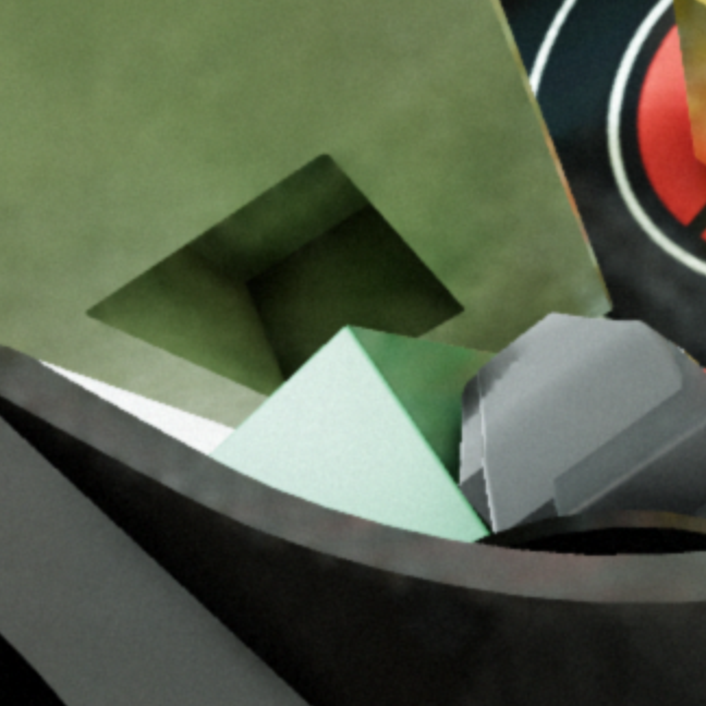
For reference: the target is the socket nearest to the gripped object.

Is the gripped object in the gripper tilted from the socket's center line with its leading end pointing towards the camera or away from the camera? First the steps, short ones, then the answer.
If it were straight, the gripped object would be seen about 68° from end-on
It's seen about 73° from end-on
Its back end leans 73 - 68 = 5° away from the camera, so its leading end points towards the camera
So: towards
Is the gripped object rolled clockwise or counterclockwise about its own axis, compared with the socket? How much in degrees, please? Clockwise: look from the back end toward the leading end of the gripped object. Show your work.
Across its leading end, its midline runs from [278, 483] to [441, 340]
Matched to the socket, that would run from [267, 484] to [449, 343]
So it's rolled about 10° counterclockwise
So: counterclockwise, 10°
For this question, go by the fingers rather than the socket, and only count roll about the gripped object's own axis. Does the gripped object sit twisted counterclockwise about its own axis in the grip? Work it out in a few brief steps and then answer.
Across its leading end, its midline runs from [278, 483] to [441, 340]
Square in the fingers, that would run from [270, 484] to [447, 342]
So it's rolled about 7° counterclockwise
So: yes
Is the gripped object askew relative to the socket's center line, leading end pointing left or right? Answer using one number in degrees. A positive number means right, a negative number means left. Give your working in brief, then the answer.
Leading end at [355, 415]
10 mm back along its center line: [405, 490]
If it were straight, that would be at [389, 496]
The difference has a component of 16.9 px right
At about 9.37 px/mm, that's 16.9 / 9.37 = 1.8 mm
Its back end leans asin(1.8 / 10) = 10° that way, so its leading end points left
So: -10
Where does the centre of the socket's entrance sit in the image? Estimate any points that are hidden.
[306, 311]
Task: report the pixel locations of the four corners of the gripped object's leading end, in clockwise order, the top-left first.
[156, 500], [346, 321], [503, 352], [360, 471]
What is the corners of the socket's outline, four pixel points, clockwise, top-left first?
[81, 313], [325, 151], [465, 310], [295, 409]
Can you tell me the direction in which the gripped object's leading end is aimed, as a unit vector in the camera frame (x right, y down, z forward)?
[-0.55, -0.81, 0.18]
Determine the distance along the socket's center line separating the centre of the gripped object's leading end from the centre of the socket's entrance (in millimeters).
13.9 mm
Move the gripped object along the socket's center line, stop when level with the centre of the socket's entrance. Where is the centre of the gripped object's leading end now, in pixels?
[311, 311]
